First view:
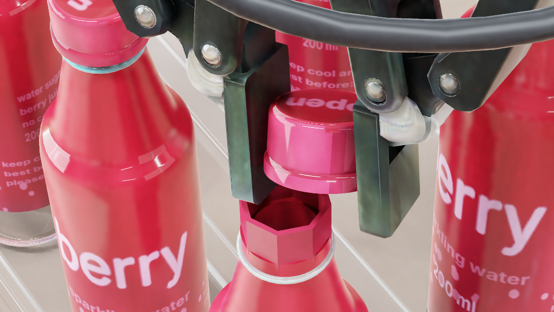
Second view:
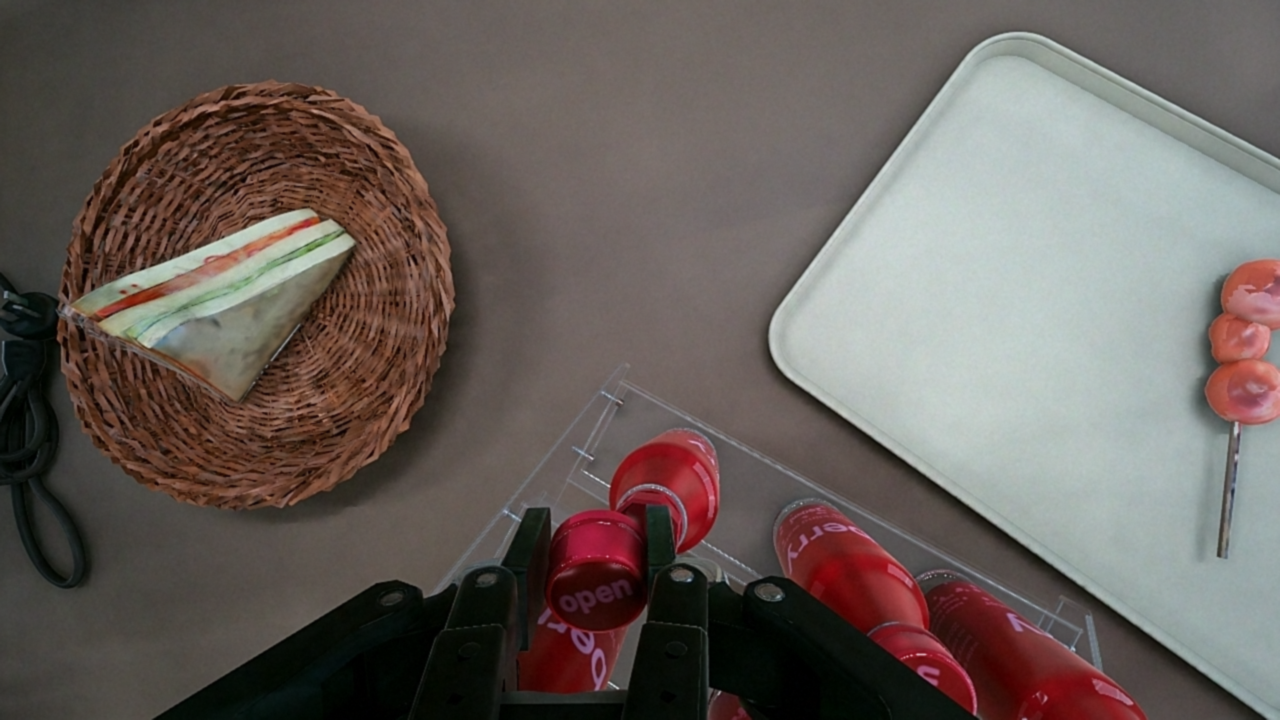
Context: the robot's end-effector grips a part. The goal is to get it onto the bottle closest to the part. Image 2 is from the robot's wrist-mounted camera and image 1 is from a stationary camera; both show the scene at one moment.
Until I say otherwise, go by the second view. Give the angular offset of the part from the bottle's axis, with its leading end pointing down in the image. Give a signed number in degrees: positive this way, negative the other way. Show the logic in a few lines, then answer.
Leading end at (600, 550)
10 mm back along its center line: (598, 575)
If it were straight, that would be at (591, 560)
The difference has a component of 16.8 px down in the image
At about 3.73 px/mm, that's 16.8 / 3.73 = 4.5 mm
Its tail end leans asin(4.5 / 10) = 27° that way, so its leading end points up in the image
Final answer: -27

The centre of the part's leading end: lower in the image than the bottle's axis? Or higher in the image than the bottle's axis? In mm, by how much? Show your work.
Leading end at (600, 550), bottle at (642, 534)
Gap along the axis ≈ 15.7 mm
Pushed straight on, it lands at (610, 536)
Its miss has a component of 2.8 px down in the image
Scale that way ≈ 3.17 px/mm
Offset = 2.8 / 3.17 = 0.9 mm
Final answer: 0.9 mm lower

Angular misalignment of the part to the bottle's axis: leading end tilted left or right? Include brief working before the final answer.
Leading end at (600, 550)
10 mm back along its center line: (598, 575)
If it were straight, that would be at (591, 560)
The difference has a component of 5.5 px right
At about 3.54 px/mm, that's 5.5 / 3.54 = 1.6 mm
Its tail end leans asin(1.6 / 10) = 9° that way, so its leading end points left
Final answer: Left
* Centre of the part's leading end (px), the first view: (322, 171)
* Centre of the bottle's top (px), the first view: (284, 198)
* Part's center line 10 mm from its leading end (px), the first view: (324, 133)
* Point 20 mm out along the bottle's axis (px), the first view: (283, 148)
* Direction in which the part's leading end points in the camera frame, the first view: [-0.05, 0.93, 0.37]
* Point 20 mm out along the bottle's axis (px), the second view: (632, 552)
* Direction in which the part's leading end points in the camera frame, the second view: [-0.02, -0.37, 0.93]
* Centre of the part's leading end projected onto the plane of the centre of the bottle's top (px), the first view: (322, 210)

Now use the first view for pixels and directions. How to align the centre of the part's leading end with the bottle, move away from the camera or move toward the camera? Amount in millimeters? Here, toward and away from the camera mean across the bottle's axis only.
4.0 mm away

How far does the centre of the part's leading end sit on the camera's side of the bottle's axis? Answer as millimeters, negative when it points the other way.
4.0

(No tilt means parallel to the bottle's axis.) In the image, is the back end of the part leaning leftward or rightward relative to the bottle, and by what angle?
Rightward, 4°

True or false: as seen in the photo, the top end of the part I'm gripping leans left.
False
